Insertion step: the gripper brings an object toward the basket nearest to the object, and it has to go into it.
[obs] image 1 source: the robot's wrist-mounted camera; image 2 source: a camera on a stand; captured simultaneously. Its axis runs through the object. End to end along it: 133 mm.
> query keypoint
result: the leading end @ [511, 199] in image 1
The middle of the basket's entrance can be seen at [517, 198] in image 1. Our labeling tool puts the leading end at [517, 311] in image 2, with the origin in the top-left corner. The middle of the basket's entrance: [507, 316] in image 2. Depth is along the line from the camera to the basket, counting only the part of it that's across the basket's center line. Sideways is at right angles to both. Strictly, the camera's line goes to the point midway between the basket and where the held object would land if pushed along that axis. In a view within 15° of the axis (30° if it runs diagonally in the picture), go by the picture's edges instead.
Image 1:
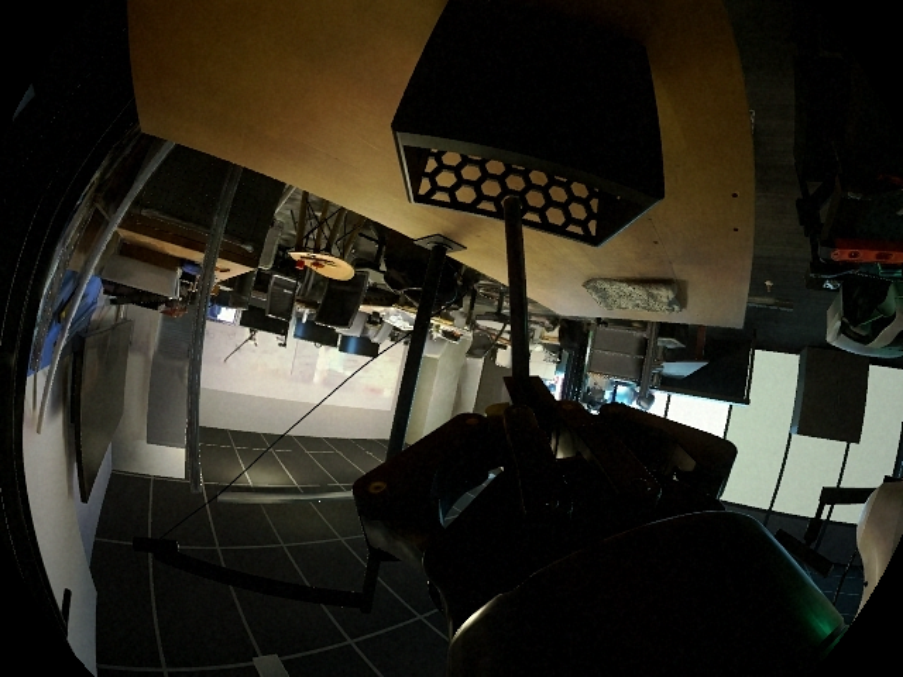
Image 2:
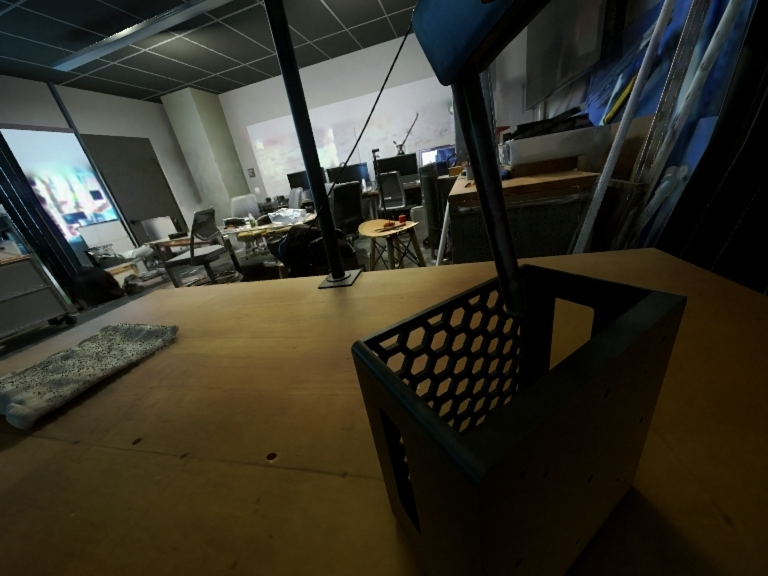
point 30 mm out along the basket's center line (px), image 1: [509, 247]
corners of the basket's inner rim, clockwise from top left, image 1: [402, 144], [646, 206], [596, 245], [413, 202]
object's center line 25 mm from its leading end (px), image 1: [514, 242]
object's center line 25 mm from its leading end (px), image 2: [506, 265]
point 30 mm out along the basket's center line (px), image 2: [508, 256]
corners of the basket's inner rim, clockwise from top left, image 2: [362, 342], [527, 265], [654, 291], [462, 438]
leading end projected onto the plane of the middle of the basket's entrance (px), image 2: [516, 315]
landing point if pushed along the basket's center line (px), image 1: [512, 195]

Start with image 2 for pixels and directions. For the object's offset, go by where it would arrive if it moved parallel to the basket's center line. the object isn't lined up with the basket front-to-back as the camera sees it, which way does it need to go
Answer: forward, toward the camera

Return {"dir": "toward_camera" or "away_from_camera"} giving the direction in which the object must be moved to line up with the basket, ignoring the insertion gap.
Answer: {"dir": "toward_camera"}

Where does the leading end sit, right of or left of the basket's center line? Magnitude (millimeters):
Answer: right, 3.9 mm

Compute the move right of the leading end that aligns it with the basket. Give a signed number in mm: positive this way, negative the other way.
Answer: -3.9

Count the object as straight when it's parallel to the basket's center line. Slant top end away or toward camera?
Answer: away

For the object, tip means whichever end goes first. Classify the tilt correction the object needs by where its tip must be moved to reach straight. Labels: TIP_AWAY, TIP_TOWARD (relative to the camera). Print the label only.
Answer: TIP_TOWARD

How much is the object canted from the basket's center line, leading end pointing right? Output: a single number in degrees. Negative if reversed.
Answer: 10

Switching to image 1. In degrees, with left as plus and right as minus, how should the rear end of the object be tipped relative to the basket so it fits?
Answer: +13°

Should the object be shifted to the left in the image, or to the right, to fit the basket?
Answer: It should be shifted to the right.
